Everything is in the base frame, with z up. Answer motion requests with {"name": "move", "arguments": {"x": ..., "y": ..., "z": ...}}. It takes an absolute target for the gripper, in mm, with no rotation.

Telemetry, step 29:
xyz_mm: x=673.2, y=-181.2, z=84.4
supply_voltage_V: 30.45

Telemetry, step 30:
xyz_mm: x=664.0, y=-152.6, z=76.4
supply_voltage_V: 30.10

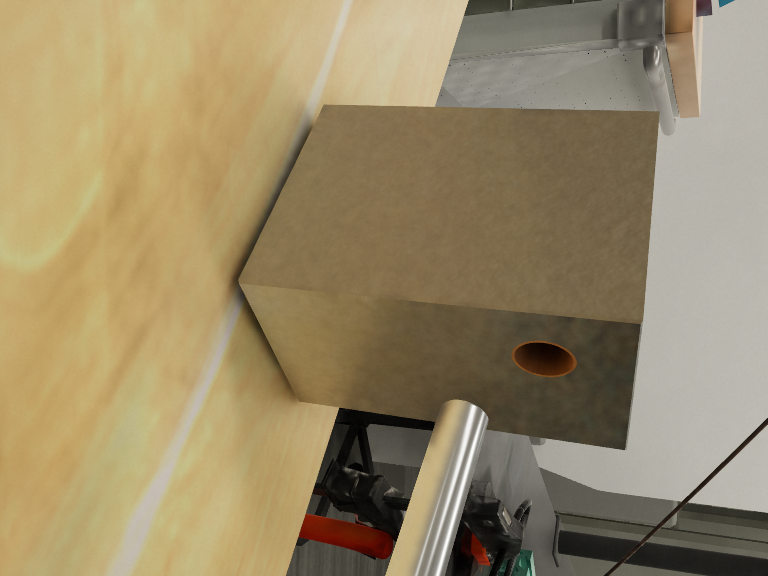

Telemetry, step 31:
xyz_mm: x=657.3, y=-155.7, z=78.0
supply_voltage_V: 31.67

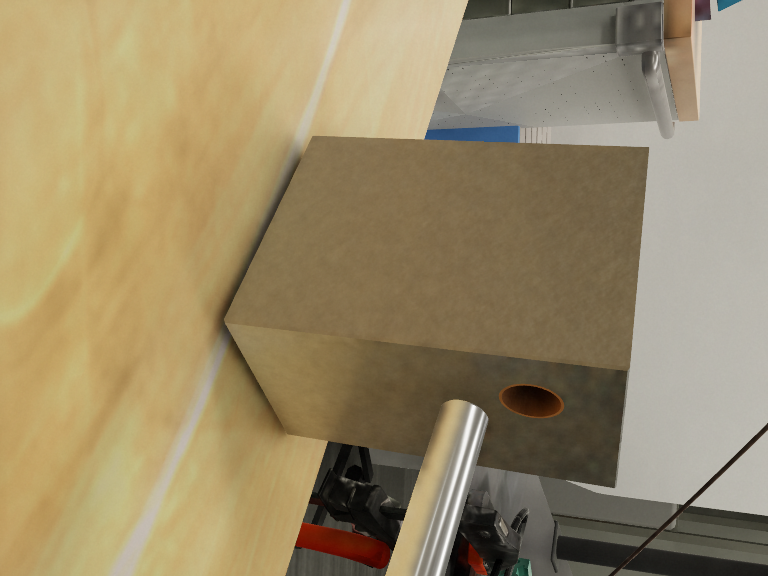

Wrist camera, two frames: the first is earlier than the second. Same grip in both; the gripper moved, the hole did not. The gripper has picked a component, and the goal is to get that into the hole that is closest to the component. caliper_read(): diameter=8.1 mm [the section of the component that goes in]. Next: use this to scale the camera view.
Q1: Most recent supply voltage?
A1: 31.67 V
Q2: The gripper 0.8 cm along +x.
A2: {"name": "move", "arguments": {"x": 665.3, "y": -155.7, "z": 78.0}}
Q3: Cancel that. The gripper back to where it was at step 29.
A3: {"name": "move", "arguments": {"x": 673.2, "y": -181.2, "z": 84.4}}
